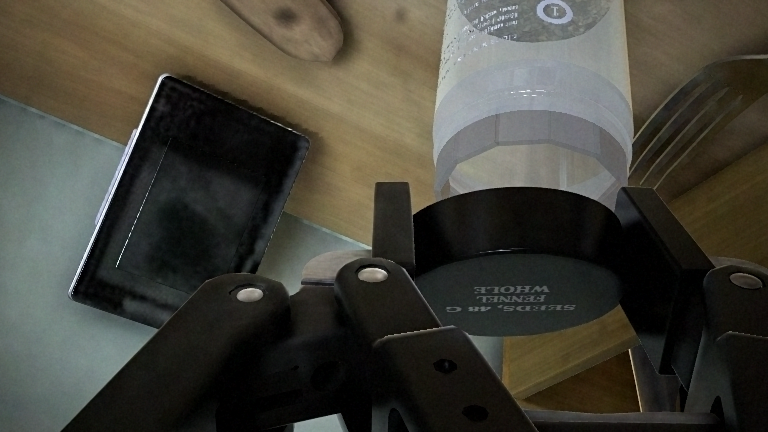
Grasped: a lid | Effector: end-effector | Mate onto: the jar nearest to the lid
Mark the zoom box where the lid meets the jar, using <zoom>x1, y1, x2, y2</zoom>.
<zoom>320, 0, 730, 410</zoom>
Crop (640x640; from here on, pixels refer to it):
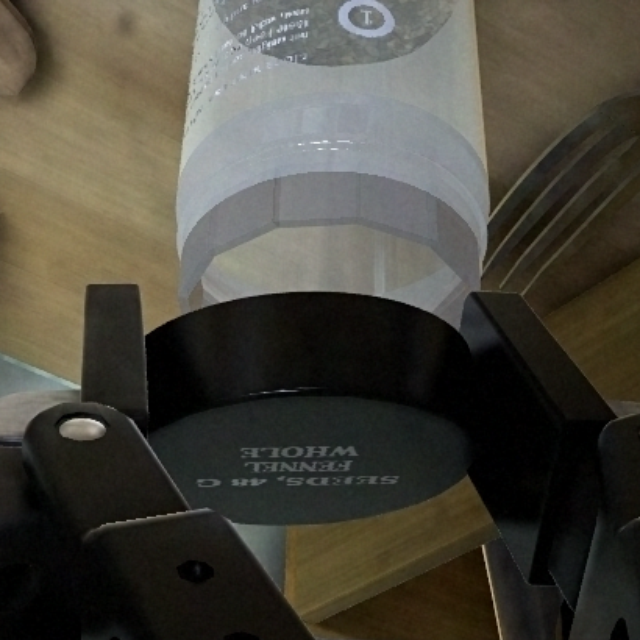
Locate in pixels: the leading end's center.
(291,376)
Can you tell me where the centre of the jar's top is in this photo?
(327,315)
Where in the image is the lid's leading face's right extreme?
(471,368)
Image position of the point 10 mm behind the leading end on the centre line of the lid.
(296,444)
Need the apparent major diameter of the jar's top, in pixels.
301 px
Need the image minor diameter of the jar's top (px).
178 px
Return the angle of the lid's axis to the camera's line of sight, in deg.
64 degrees
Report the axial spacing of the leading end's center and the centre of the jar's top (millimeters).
9 mm
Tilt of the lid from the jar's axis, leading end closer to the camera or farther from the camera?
Closer
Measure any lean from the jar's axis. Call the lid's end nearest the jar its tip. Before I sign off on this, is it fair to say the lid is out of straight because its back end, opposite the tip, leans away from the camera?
Yes
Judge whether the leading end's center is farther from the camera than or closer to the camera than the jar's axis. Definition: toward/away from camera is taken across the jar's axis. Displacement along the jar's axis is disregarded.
Farther
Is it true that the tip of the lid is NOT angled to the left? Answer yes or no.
no
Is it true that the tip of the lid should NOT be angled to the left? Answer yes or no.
yes
